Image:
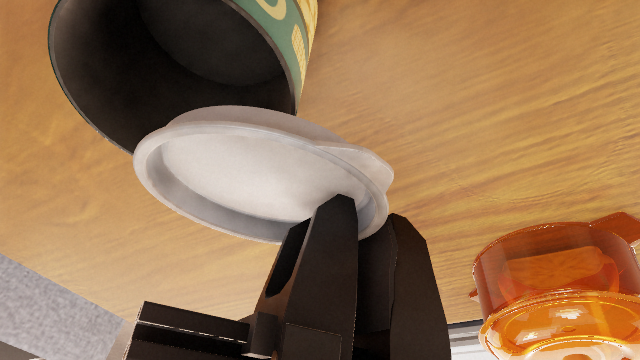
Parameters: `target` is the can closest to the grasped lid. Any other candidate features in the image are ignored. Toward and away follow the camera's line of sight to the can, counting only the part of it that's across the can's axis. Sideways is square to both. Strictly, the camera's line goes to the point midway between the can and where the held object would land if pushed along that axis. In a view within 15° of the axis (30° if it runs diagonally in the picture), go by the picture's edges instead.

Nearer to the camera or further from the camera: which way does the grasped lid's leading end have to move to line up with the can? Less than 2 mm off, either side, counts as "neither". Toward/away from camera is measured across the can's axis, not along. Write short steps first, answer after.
Leading end at (268, 173), can at (176, 94)
Gap along the axis ≈ 10.3 mm
Pushed straight in, it lands at (274, 148)
Its miss has a component of 13.7 px further from the camera
Scale that way ≈ 2.62 px/mm
Offset = 13.7 / 2.62 = 5.2 mm
Answer: nearer

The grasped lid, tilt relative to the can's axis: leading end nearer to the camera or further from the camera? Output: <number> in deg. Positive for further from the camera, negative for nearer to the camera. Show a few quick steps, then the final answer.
If it were straight, the grasped lid would be seen about 48° from end-on
It's seen about 62° from end-on
Its back end leans 62 - 48 = 14° further from the camera, so its leading end points nearer to the camera
Answer: -14

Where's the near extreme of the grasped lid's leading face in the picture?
(307, 119)

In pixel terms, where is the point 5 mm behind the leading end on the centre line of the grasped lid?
(264, 189)

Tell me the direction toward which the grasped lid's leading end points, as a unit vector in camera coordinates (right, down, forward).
[0.15, -0.87, 0.47]

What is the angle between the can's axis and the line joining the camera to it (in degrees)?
43

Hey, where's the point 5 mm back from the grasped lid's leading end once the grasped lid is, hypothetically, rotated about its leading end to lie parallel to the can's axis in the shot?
(265, 187)
